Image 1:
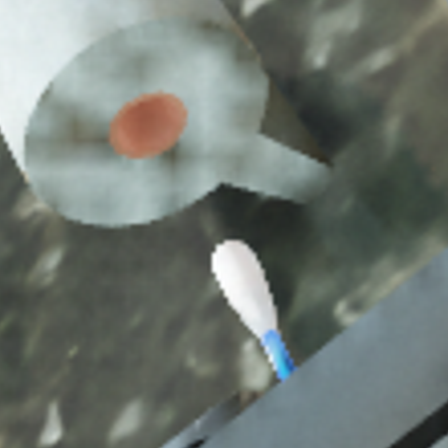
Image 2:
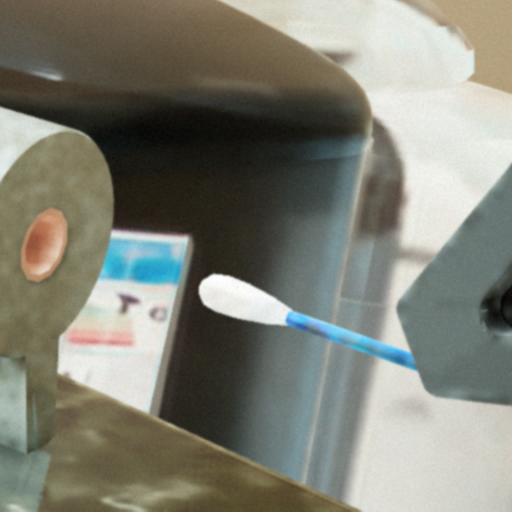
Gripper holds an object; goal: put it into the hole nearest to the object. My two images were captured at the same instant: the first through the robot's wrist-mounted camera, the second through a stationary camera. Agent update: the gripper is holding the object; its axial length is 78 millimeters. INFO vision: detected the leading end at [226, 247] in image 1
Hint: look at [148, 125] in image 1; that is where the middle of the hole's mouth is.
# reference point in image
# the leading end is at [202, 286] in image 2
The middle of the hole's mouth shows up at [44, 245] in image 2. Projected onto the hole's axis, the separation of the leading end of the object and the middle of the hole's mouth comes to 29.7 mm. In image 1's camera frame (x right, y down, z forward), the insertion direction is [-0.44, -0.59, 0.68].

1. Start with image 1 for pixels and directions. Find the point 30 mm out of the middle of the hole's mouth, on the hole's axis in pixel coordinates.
[227, 257]
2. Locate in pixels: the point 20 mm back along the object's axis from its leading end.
[279, 356]
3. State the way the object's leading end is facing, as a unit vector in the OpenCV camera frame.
[-0.39, -0.63, 0.67]
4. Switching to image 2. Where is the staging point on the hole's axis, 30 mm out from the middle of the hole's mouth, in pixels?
[199, 297]
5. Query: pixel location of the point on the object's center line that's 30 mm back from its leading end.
[365, 344]
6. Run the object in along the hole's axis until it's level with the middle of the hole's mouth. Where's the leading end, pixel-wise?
[49, 235]
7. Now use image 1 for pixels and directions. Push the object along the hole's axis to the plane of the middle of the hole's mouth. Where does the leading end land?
[147, 116]
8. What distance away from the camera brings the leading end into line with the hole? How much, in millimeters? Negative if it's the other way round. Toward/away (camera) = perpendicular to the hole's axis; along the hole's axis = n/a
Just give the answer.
1.7
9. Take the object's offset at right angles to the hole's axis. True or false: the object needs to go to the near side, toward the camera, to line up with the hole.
False
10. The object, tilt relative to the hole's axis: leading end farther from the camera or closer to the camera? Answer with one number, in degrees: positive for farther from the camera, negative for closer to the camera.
-0.8
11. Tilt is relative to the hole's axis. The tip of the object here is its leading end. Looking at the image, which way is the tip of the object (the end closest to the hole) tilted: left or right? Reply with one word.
right
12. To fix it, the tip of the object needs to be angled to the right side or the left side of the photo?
It needs to be angled to the left side.
